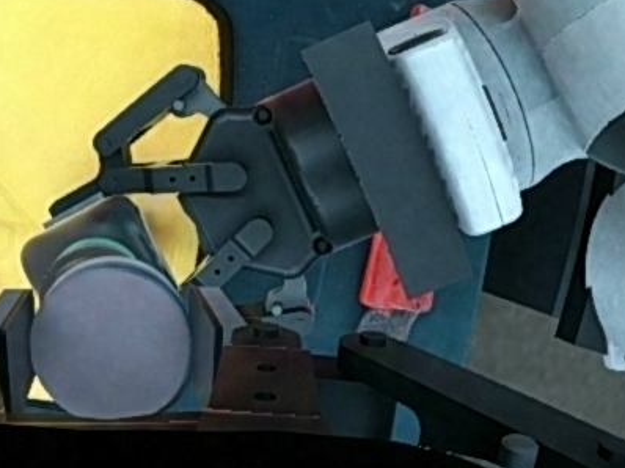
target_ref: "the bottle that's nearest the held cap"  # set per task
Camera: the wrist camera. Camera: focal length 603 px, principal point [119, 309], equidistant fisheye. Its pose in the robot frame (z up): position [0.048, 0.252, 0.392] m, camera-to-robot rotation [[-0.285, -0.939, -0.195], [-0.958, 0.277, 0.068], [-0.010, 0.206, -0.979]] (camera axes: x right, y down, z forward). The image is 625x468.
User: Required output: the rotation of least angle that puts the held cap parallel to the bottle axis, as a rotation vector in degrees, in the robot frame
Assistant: [-1, -1, 0]
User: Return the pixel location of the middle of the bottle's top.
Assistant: [90, 314]
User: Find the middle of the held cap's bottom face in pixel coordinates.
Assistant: [112, 329]
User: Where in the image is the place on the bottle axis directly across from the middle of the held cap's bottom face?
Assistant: [84, 336]
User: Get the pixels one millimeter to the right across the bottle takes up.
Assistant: 3.2
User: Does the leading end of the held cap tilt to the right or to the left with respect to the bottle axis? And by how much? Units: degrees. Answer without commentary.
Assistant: 1 degree left
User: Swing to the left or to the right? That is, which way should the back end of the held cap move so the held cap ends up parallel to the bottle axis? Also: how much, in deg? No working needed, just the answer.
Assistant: 1 degree left
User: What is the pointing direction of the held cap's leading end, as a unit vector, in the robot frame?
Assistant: [-0.02, 0.02, -1.00]
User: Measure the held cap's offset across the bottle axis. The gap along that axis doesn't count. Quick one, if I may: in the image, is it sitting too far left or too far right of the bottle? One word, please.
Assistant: right
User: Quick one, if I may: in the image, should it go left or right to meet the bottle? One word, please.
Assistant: left
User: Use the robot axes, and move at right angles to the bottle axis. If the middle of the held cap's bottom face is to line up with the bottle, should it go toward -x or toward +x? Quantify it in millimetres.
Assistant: 0.3 mm +x
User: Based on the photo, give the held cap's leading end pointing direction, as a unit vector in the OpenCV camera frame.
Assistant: [0.00, -0.18, 0.98]
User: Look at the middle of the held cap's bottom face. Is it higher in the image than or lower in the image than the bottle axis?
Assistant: Higher
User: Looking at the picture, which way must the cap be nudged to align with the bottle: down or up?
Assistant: Down
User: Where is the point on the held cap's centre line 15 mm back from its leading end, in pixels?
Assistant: [111, 343]
